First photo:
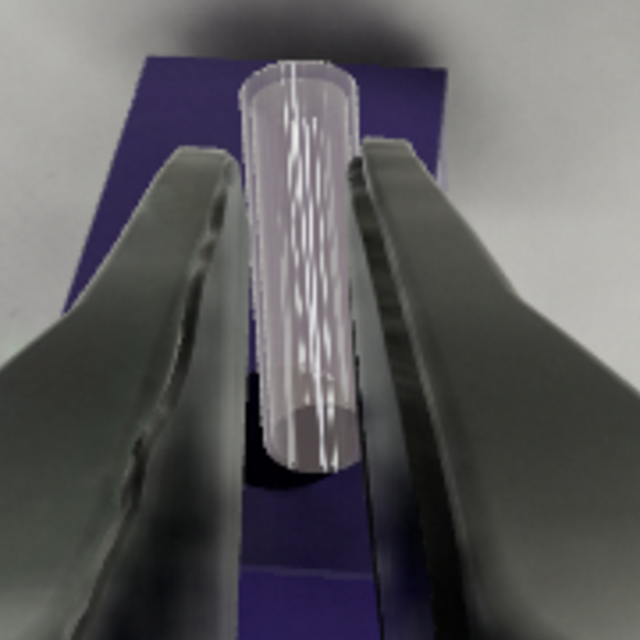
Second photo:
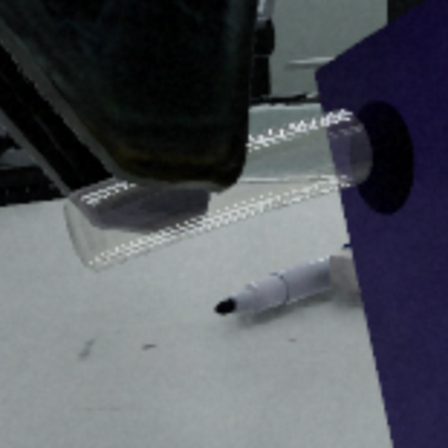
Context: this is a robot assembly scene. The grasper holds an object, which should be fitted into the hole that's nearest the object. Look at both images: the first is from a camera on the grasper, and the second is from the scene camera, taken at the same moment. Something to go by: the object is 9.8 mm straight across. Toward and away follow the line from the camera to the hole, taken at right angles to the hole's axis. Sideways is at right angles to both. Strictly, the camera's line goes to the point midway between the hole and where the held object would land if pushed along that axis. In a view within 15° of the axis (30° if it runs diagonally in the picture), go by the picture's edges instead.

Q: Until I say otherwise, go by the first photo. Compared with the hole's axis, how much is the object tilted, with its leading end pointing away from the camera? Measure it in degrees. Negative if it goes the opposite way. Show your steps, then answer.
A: If it were straight, the object would be seen about 42° from end-on
It's seen about 50° from end-on
Its tail end leans 50 - 42 = 8° further from the camera, so its leading end points nearer to the camera
Answer: -8
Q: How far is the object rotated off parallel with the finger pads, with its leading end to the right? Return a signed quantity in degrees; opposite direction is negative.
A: 1
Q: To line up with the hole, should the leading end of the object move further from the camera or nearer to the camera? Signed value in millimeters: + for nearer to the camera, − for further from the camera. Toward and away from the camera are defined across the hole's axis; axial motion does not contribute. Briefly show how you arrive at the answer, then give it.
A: The first photo: leading end at [319, 435], hole at [281, 425]
The second photo: leading end at [347, 147], hole at [380, 157]
Let g be the gap along the axis, d the offset away from the first photo's camera, and s the offset to the right in the first photo
s ≈ 3.3 mm
In the first photo it looks -1.0 mm out along the axis: 0.67 g + 0.74 d - 0.01 s = -1.0
In the second photo it looks 3.8 mm out along the axis: 0.85 g - 0.17 d + 0.5 s = 3.8
Solving: g = 1.9 mm, d = -3.0 mm
Answer: -3.0
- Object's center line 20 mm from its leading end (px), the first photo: [307, 243]
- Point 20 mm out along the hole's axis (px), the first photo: [271, 259]
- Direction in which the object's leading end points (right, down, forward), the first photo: [0.04, 0.90, 0.43]
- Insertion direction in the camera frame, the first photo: [0.02, 0.83, 0.56]
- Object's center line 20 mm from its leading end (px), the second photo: [202, 190]
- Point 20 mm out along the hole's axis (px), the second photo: [225, 179]
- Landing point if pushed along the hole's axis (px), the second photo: [360, 146]
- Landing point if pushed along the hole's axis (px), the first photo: [320, 449]
